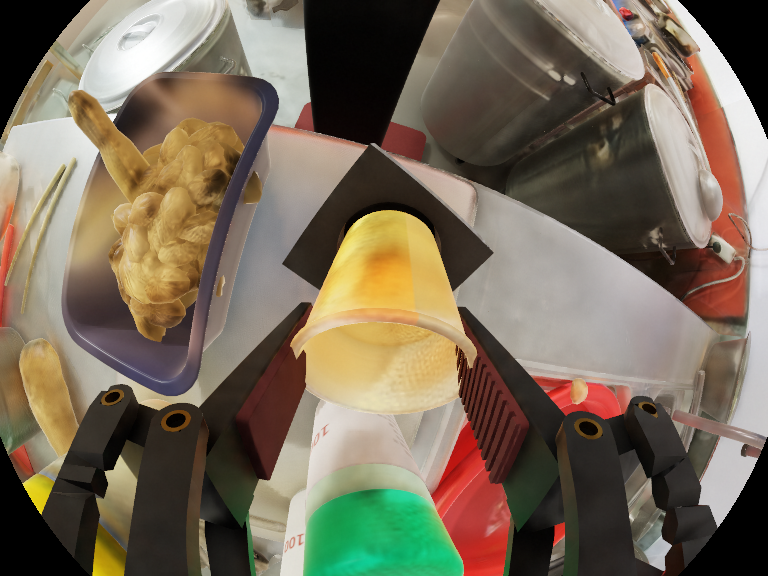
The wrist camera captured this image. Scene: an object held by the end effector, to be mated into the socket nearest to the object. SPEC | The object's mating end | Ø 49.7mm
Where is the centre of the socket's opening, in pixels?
x=388, y=253

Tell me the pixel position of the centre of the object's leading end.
x=389, y=250

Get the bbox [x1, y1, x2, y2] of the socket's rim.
[336, 202, 441, 298]

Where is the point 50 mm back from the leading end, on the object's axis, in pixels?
x=385, y=328

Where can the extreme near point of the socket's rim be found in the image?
x=390, y=202

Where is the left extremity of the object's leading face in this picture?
x=344, y=248

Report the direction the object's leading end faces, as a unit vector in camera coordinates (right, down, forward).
[0.05, -0.67, 0.74]

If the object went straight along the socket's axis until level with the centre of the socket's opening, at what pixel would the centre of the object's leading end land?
x=389, y=244

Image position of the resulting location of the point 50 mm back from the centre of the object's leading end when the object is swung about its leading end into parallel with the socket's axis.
x=388, y=306

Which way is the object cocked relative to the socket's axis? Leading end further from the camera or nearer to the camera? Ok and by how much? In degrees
nearer, 12°

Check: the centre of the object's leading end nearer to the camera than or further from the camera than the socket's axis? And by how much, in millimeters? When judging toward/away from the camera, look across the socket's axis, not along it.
nearer, 5.1 mm

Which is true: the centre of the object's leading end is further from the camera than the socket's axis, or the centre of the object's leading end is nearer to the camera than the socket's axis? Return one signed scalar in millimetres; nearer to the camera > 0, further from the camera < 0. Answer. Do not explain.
+5.1
